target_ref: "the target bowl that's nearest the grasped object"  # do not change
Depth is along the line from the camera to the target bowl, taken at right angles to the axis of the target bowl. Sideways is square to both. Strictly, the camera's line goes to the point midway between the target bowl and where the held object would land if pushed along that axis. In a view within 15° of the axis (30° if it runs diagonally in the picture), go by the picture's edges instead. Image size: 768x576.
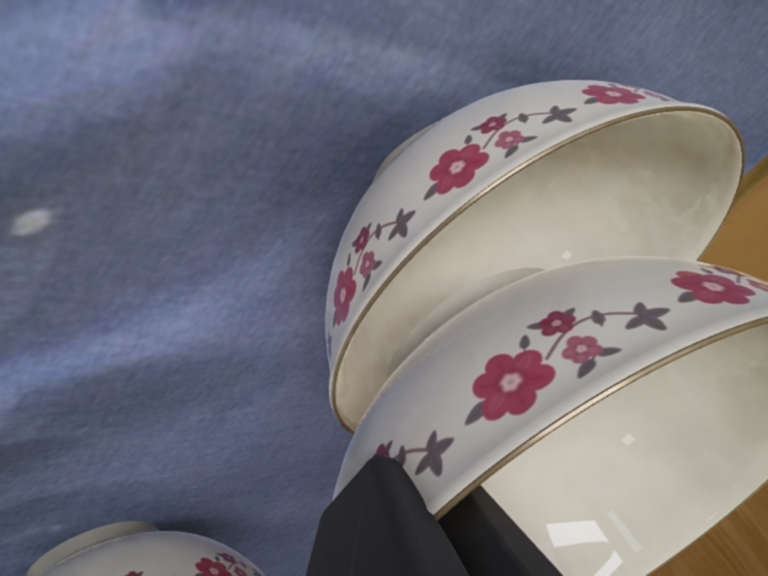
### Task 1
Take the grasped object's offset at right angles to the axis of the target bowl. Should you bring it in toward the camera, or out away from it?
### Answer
Out away from it
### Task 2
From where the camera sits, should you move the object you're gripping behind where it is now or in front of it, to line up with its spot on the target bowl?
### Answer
Behind
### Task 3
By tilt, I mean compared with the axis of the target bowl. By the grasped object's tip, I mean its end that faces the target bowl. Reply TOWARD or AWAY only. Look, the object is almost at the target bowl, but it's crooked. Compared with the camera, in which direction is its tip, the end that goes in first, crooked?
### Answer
AWAY
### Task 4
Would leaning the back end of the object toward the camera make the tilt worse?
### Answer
Yes
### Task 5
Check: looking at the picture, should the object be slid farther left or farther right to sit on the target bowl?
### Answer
Farther right
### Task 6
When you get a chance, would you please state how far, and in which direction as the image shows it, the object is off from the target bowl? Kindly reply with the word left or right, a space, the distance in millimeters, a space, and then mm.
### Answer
left 14.7 mm
